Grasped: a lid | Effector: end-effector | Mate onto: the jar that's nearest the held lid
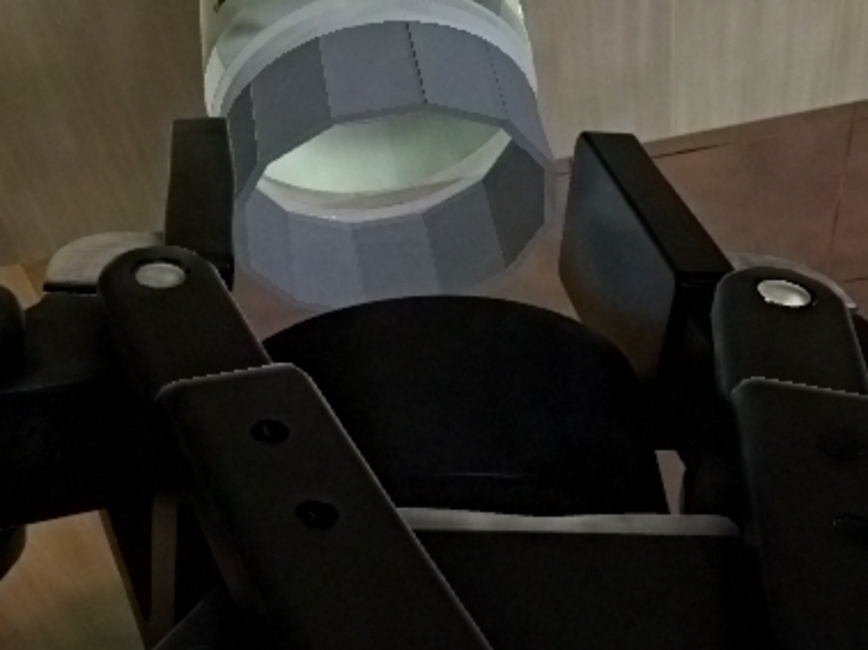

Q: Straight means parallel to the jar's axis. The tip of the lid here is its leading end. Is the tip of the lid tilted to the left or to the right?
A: The tip is tilted to the right.

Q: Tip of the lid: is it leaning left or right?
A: Right.

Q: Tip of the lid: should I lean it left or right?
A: Left.

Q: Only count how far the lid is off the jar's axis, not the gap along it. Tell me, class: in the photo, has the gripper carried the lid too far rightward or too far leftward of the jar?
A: It has carried it too far leftward.

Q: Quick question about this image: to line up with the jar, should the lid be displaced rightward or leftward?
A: It should be displaced rightward.

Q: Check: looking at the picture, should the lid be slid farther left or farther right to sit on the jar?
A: Farther right
